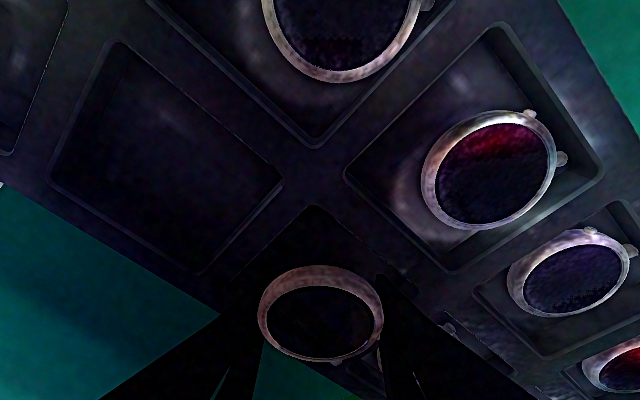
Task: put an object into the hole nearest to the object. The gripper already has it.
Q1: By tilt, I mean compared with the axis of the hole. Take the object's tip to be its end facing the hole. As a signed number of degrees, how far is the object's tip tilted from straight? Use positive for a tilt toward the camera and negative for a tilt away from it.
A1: +2°

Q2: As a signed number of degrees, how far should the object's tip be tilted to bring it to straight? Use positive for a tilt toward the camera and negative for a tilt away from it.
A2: -2°

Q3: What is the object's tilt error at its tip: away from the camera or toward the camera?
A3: The tip is off by 2° toward the camera.

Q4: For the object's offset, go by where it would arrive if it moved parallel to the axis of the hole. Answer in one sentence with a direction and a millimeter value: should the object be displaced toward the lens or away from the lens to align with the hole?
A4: It should be displaced 5.7 mm away from the lens.

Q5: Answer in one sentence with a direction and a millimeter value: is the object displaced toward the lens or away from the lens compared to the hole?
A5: It is displaced 5.7 mm toward the lens.
